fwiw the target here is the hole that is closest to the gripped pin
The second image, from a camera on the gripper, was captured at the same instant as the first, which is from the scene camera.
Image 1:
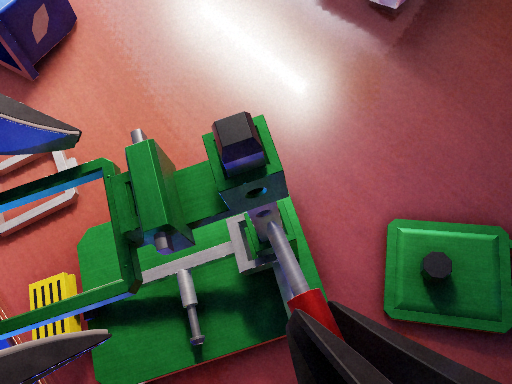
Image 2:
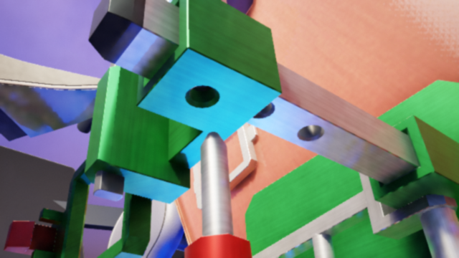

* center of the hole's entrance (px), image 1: [255, 192]
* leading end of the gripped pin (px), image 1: [270, 222]
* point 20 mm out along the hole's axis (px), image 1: [272, 242]
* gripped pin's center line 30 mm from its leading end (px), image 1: [304, 298]
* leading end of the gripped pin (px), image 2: [213, 135]
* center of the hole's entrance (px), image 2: [202, 96]
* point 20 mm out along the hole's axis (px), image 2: [205, 165]
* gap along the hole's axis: 12.3 mm
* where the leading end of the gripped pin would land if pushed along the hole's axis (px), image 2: [210, 94]
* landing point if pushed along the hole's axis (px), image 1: [260, 192]
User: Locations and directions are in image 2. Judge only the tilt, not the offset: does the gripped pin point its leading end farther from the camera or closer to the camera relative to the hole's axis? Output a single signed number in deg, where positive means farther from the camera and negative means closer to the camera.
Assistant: 7
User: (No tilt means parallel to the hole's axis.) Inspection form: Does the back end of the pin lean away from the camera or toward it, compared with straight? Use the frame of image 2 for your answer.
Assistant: The back end leans 7° toward the camera.
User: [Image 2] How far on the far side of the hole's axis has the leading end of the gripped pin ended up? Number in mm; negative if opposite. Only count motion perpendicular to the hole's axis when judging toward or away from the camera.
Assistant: -0.6
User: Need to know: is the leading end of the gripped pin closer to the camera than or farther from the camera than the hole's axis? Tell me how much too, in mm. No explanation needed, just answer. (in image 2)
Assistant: closer, 0.6 mm
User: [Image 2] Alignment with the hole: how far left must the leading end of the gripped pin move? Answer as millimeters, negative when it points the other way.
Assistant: 2.1
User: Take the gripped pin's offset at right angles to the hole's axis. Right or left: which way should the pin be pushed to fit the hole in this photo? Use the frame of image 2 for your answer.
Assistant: It should be pushed to the left.
